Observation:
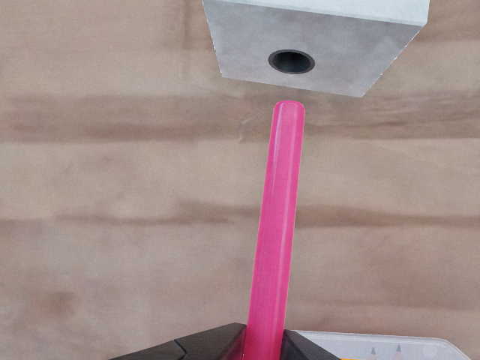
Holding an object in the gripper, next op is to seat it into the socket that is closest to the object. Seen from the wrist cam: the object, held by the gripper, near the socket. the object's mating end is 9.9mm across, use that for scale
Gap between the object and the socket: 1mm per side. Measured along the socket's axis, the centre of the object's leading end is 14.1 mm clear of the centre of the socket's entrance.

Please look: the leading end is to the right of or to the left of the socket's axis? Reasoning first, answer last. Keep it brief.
Leading end at (289, 105), socket at (291, 62)
Gap along the axis ≈ 14.1 mm
Pushed straight in, it lands at (297, 61)
Its miss has a component of 5.9 px to the right
Scale that way ≈ 3.25 px/mm
Offset = 5.9 / 3.25 = 1.8 mm
So: Right
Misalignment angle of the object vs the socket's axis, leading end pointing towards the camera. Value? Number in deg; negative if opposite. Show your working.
If it were straight, the object would be seen about 68° from end-on
It's seen about 69° from end-on
Its tail end leans 69 - 68 = 1° further from the camera, so its leading end points nearer to the camera
So: 1
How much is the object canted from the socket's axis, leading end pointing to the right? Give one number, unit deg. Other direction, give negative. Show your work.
Leading end at (289, 105)
50 mm back along its center line: (271, 273)
If it were straight, that would be at (260, 272)
The difference has a component of 10.4 px to the right
At about 3.54 px/mm, that's 10.4 / 3.54 = 2.9 mm
Its tail end leans asin(2.9 / 50) = 3° that way, so its leading end points to the left
So: -3
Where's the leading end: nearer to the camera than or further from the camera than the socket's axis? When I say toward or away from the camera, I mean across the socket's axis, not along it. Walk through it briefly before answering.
Leading end at (289, 105), socket at (291, 62)
Gap along the axis ≈ 14.1 mm
Pushed straight in, it lands at (297, 61)
Its miss has a component of 1.5 px nearer to the camera
Scale that way ≈ 1.71 px/mm
Offset = 1.5 / 1.71 = 0.9 mm
So: Nearer
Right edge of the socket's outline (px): (310, 65)
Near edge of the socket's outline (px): (292, 52)
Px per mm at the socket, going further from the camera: 1.7
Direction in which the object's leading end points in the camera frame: [0.12, -0.99, 0.10]
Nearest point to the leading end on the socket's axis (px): (283, 105)
